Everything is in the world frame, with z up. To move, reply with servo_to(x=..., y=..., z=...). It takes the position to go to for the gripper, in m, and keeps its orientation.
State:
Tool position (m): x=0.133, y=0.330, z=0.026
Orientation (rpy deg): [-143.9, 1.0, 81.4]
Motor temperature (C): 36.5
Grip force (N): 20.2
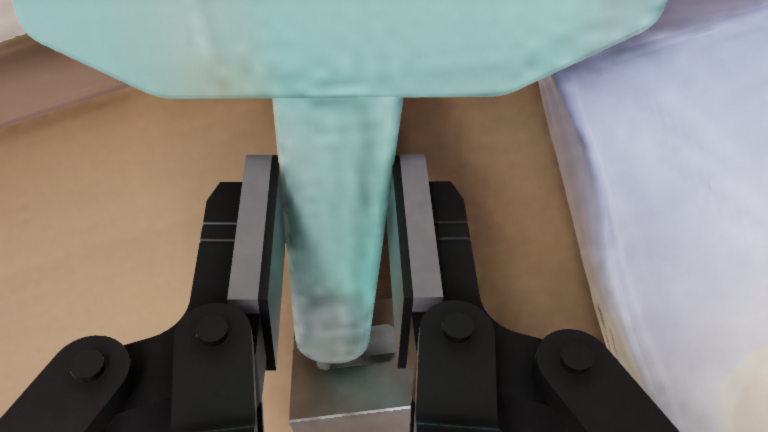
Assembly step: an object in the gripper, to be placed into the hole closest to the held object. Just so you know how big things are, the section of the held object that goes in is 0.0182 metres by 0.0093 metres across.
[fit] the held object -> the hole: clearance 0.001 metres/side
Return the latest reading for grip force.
20.2 N
